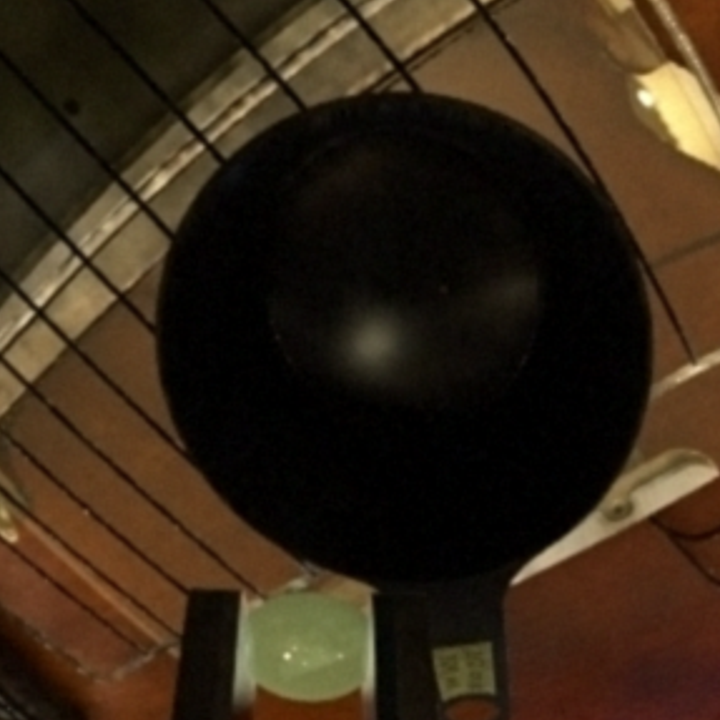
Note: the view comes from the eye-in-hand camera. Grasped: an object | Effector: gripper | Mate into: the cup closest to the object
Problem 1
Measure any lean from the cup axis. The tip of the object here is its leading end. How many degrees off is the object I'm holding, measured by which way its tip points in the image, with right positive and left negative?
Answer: -5.0°

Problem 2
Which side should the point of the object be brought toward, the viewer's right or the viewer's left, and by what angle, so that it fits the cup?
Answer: The viewer's right, 5.0°

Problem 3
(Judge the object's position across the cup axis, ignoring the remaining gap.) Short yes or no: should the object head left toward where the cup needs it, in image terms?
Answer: No

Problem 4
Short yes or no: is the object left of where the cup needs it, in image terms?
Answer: Yes

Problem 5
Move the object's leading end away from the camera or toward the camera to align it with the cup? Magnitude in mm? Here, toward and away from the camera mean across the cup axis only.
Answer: Toward, 17 mm
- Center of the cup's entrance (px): (408, 389)
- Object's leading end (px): (309, 627)
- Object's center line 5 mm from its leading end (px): (308, 656)
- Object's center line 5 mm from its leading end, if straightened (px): (305, 656)
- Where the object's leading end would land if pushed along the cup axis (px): (331, 470)
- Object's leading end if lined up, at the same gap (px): (412, 542)
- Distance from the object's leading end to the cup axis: 21 mm
